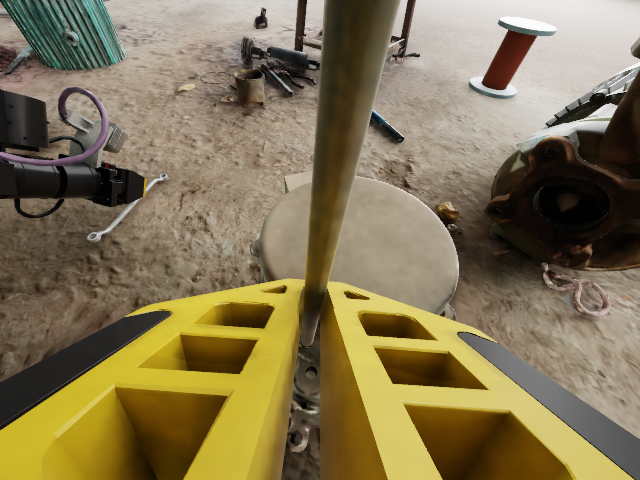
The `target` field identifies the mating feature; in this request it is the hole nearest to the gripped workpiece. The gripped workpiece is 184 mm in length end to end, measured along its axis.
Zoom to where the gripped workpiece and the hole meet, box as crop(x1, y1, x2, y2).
crop(260, 310, 360, 410)
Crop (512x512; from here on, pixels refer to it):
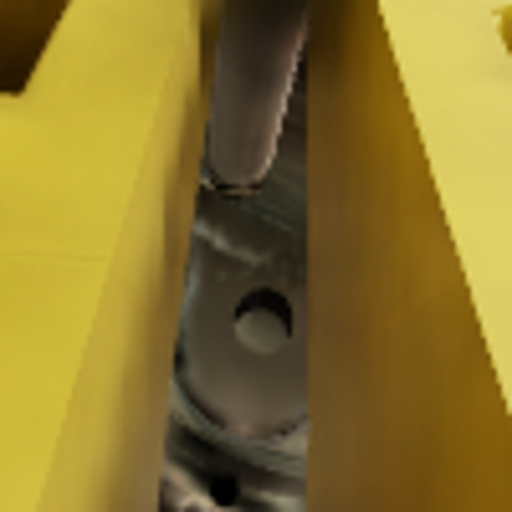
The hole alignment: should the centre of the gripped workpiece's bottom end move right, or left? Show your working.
Bottom at (237, 172), hole at (263, 320)
Gap along the axis ≈ 21.9 mm
Pushed straight in, it lands at (231, 234)
Its miss has a component of 33.9 px left
Scale that way ≈ 9.85 px/mm
Offset = 33.9 / 9.85 = 3.4 mm
Final answer: Right
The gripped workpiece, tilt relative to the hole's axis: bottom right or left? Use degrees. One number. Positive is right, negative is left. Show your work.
Bottom at (237, 172)
30 mm back along its center line: (252, 84)
If it were straight, that would be at (248, 49)
The difference has a component of 4.2 px right
At about 14.03 px/mm, that's 4.2 / 14.03 = 0.3 mm
Its top leans asin(0.3 / 30) = 1° that way, so its bottom points left
Final answer: -1
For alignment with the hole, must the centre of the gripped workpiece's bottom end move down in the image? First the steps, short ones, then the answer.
Bottom at (237, 172), hole at (263, 320)
Gap along the axis ≈ 21.9 mm
Pushed straight in, it lands at (231, 234)
Its miss has a component of 86.0 px up in the image
Scale that way ≈ 10.74 px/mm
Offset = 86.0 / 10.74 = 8.0 mm
Final answer: Yes
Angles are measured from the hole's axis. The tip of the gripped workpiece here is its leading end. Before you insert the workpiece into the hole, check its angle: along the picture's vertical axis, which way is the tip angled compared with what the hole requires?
Up
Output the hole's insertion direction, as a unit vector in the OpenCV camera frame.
[-0.07, 0.62, 0.78]
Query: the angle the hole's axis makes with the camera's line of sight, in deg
11°
